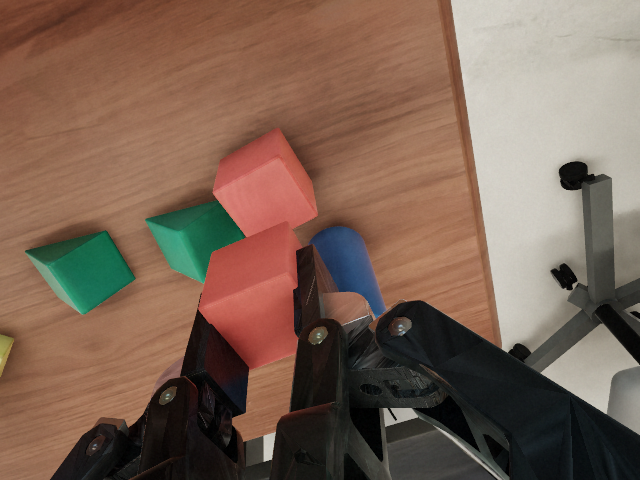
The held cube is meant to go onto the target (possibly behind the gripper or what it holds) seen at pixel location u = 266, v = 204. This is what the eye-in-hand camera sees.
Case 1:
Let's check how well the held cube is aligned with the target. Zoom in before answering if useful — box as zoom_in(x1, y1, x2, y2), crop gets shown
zoom_in(120, 80, 380, 340)
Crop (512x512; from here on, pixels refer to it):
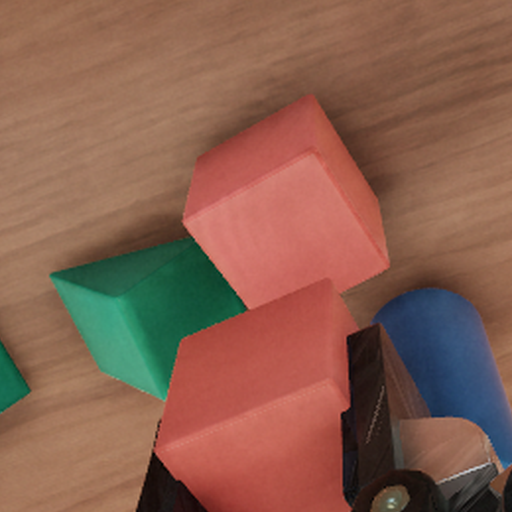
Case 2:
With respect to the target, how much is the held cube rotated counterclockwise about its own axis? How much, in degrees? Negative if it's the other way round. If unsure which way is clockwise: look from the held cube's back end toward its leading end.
-5
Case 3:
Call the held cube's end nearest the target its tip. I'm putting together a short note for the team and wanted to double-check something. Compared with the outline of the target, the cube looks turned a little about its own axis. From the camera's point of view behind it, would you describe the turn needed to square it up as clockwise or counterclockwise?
Counterclockwise
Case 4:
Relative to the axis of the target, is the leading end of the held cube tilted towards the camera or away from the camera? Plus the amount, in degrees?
Away, 1°
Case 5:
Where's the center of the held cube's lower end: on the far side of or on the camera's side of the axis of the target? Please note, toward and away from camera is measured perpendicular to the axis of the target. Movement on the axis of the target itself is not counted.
Far side
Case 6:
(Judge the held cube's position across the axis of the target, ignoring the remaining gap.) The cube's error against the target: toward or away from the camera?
Away
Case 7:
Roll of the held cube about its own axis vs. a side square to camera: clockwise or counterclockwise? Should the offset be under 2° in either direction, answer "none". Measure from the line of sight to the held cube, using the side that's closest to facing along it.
Counterclockwise
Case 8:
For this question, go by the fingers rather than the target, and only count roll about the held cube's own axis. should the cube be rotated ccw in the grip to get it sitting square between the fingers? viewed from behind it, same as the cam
yes
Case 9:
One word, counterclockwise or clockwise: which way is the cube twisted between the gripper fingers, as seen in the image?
clockwise
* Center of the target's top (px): [288, 246]
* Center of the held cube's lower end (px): [292, 369]
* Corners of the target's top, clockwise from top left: [178, 222], [314, 146], [392, 268], [266, 334]
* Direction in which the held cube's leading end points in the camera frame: [-0.09, -0.54, 0.84]
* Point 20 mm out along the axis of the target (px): [288, 301]
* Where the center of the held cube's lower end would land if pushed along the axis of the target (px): [292, 298]
